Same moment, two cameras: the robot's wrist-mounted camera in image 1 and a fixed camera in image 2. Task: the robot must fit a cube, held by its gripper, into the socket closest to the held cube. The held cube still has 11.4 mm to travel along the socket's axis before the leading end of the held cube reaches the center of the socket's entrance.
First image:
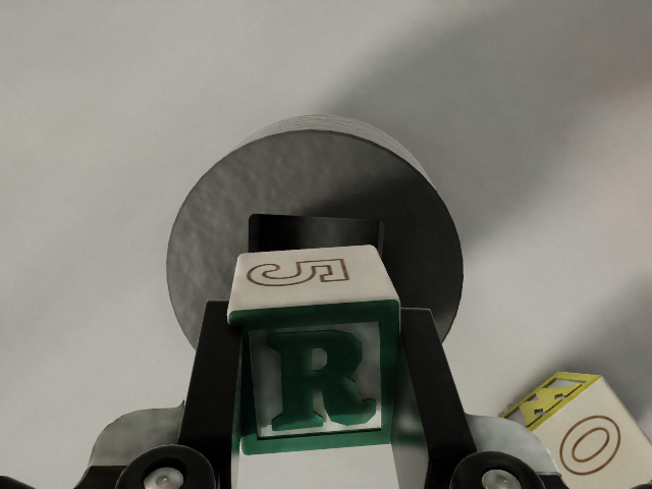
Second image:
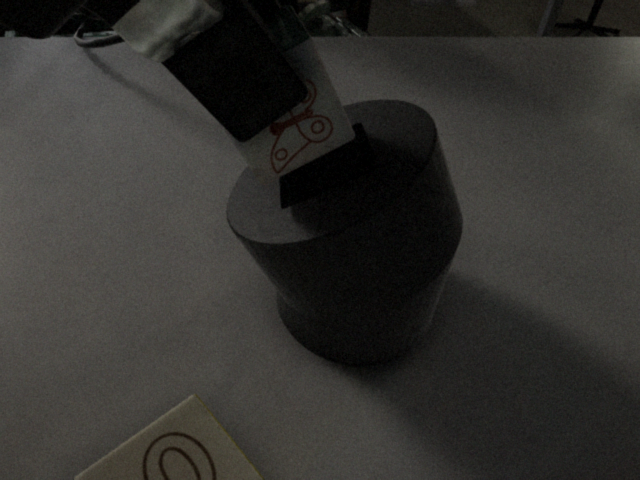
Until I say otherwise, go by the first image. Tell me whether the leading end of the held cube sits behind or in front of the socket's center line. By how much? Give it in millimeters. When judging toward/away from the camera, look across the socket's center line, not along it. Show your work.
The first image: leading end at [310, 311], socket at [313, 280]
The second image: leading end at [299, 137], socket at [323, 162]
Let g be the gap along the axis, d the offset away from the first image's camera, and s the offset to the right in the first image
s ≈ 0.4 mm
In the first image it looks 7.0 mm out along the axis: 0.35 g + 0.94 d = 7.0
In the second image it looks 10.2 mm out along the axis: 0.88 g + 0.11 d - 0.47 s = 10.2
Solving: g = 11.4 mm, d = 3.2 mm
Final answer: behind, 3.2 mm
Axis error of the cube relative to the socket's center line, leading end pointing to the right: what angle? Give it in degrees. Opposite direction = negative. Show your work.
Leading end at [310, 311]
30 mm back along its center line: [316, 378]
If it were straight, that would be at [300, 377]
The difference has a component of 16.6 px to the right
At about 5.57 px/mm, that's 16.6 / 5.57 = 3.0 mm
Its back end leans asin(3.0 / 30) = 6° that way, so its leading end points to the left
Final answer: -6
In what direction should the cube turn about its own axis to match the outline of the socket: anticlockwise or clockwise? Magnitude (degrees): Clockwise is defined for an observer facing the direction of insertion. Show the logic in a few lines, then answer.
Across its leading end, its midline runs from [242, 315] to [377, 306]
Matched to the socket, that would run from [242, 310] to [377, 312]
So it's rolled about 5° anticlockwise
Final answer: clockwise, 5 degrees
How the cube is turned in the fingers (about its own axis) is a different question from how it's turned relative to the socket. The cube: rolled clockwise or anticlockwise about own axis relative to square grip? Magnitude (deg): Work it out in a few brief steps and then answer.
Across its leading end, its midline runs from [242, 315] to [377, 306]
Square in the fingers, that would run from [242, 309] to [377, 313]
So it's rolled about 6° anticlockwise
Final answer: anticlockwise, 6 degrees
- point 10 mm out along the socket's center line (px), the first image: [311, 295]
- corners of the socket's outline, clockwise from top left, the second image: [278, 158], [361, 121], [379, 168], [280, 210]
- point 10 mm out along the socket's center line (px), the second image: [310, 137]
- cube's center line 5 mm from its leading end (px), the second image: [291, 124]
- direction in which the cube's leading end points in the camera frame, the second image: [0.40, 0.62, 0.68]
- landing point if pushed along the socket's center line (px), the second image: [314, 167]
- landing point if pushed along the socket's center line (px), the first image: [313, 292]
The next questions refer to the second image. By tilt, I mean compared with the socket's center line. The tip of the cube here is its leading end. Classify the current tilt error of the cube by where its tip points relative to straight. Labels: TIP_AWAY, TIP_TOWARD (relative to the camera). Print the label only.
TIP_AWAY
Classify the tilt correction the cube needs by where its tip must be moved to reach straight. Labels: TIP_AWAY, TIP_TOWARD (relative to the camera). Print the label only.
TIP_TOWARD
